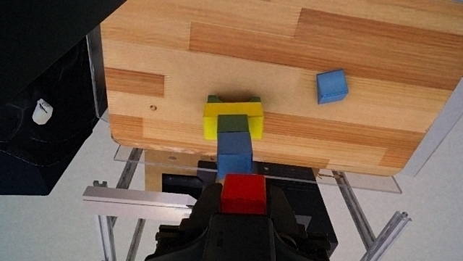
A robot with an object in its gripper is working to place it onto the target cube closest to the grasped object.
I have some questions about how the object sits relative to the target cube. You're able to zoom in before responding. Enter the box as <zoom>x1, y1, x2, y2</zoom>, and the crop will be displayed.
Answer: <zoom>190, 110, 300, 220</zoom>
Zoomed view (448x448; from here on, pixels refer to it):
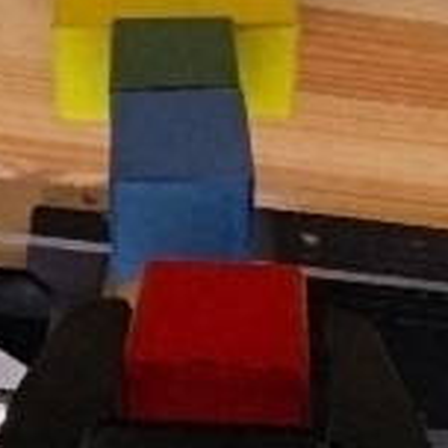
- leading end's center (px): (221, 328)
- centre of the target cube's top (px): (182, 233)
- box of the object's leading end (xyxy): [141, 256, 305, 397]
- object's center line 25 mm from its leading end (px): (216, 416)
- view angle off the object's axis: 34.3°
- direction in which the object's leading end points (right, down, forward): [0.08, -0.38, 0.92]
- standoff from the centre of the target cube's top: 25.4 mm
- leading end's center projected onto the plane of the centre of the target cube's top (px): (215, 233)
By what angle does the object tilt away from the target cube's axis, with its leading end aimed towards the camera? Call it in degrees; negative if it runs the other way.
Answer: -12.7
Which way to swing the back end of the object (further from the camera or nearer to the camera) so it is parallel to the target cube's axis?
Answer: further
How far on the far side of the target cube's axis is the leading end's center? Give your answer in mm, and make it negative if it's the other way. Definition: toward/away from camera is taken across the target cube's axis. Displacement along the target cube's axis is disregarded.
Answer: 0.6
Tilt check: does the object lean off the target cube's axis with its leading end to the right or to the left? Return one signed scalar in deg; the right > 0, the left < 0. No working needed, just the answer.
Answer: 4.7
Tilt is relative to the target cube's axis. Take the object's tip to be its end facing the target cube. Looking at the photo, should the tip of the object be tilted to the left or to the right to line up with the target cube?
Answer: To the left.
